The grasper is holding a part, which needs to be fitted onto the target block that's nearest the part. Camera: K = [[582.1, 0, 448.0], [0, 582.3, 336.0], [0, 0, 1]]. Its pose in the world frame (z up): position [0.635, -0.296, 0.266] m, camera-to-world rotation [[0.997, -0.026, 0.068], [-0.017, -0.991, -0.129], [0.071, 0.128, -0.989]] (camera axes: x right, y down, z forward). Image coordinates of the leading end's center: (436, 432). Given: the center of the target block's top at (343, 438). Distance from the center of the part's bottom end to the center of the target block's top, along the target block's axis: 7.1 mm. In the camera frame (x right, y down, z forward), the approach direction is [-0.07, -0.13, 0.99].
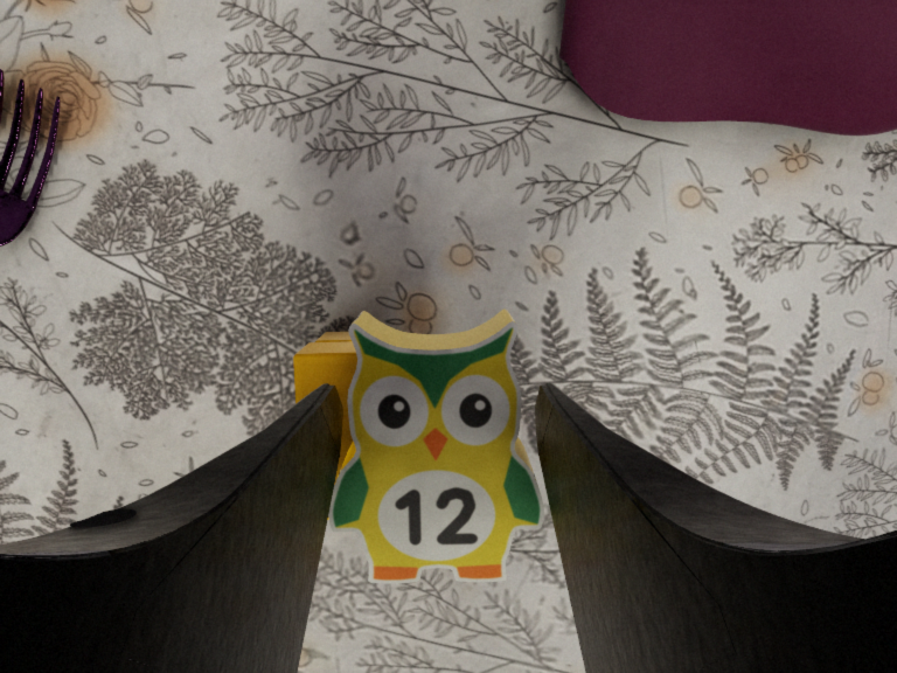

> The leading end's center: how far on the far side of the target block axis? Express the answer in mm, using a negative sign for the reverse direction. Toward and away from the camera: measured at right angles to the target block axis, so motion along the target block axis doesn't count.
-6.3
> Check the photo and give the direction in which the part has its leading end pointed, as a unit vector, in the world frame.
[0.06, 0.08, -0.99]
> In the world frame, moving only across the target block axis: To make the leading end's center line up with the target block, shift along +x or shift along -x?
-x
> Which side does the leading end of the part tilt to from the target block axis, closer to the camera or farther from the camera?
Closer
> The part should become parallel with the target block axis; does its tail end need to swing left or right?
Right
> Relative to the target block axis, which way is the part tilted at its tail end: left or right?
Left
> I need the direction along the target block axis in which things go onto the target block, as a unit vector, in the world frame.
[0.00, 0.00, -1.00]
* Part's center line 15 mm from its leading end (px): (435, 453)
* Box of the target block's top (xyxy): [291, 350, 392, 522]
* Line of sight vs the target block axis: 18°
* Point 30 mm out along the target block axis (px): (329, 475)
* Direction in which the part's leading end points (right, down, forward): [-0.01, -0.21, 0.98]
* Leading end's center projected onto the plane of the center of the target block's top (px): (435, 425)
